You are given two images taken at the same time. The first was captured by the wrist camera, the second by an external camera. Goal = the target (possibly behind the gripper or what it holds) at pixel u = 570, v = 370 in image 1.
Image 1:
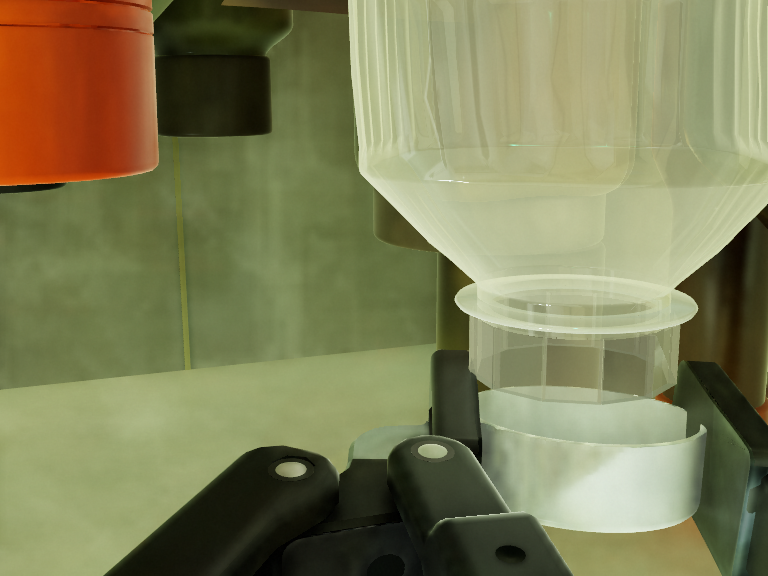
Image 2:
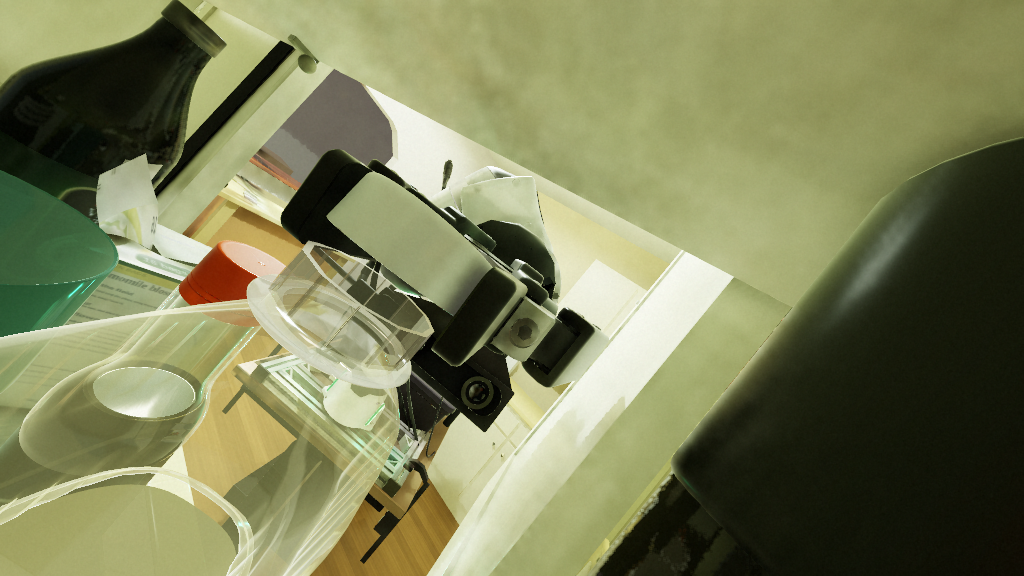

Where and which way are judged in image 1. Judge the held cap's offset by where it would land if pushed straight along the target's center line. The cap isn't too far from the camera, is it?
No, it isn't.

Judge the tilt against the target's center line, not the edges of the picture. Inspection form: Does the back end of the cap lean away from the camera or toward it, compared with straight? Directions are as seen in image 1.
The back end leans 6° toward the camera.

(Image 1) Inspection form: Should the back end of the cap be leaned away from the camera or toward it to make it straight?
The back end should be leaned 6° away from the camera.
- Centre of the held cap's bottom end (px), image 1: (581, 411)
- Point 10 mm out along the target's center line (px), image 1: (567, 426)
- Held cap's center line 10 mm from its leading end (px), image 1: (577, 469)
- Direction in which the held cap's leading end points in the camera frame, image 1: [0.04, -0.99, -0.11]
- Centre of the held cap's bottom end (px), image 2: (403, 274)
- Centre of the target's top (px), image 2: (376, 289)
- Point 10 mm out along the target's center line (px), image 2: (403, 257)
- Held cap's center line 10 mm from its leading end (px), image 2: (429, 243)
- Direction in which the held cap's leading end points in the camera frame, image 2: [-0.61, 0.78, -0.14]
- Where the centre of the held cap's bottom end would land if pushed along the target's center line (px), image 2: (385, 294)
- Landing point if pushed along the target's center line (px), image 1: (583, 374)
